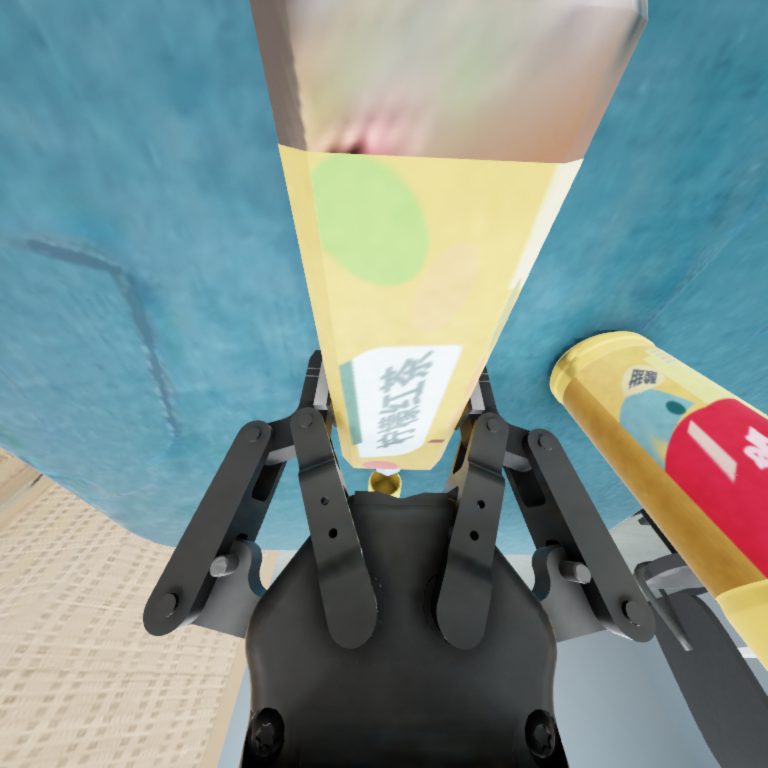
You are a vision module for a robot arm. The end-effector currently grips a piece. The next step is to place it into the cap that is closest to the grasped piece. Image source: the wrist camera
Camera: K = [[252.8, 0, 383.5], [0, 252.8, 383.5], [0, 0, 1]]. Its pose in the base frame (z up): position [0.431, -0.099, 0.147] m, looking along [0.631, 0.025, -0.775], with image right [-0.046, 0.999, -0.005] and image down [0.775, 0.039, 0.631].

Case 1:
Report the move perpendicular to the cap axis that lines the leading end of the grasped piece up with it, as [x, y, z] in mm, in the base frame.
[0.0, -0.4, -3.4]

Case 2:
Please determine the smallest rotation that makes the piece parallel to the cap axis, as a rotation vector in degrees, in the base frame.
[0, -11, -1]

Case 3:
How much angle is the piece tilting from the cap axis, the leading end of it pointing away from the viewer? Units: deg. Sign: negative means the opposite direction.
+11

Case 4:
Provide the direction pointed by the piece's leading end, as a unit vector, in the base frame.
[0.98, 0.01, -0.18]

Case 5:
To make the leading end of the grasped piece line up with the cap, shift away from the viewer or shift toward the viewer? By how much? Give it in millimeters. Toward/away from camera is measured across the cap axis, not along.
3 mm away

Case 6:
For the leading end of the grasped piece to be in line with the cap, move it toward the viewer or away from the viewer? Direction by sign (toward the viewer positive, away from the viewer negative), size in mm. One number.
-3

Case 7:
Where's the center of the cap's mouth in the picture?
(385, 481)

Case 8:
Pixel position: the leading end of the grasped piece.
(387, 460)

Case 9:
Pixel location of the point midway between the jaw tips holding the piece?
(396, 357)

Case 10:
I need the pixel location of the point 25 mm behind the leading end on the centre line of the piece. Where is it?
(389, 446)

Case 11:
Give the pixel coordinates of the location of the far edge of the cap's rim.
(386, 468)

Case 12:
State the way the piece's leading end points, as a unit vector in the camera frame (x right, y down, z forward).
[-0.03, 0.65, 0.76]

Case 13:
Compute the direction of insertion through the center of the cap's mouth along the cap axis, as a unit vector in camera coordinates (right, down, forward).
[-0.05, 0.78, 0.63]

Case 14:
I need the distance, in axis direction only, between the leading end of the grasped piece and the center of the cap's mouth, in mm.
36

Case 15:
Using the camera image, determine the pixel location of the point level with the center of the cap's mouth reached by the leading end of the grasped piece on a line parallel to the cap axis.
(385, 484)

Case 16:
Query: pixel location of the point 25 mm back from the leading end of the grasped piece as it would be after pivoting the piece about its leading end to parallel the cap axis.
(389, 440)
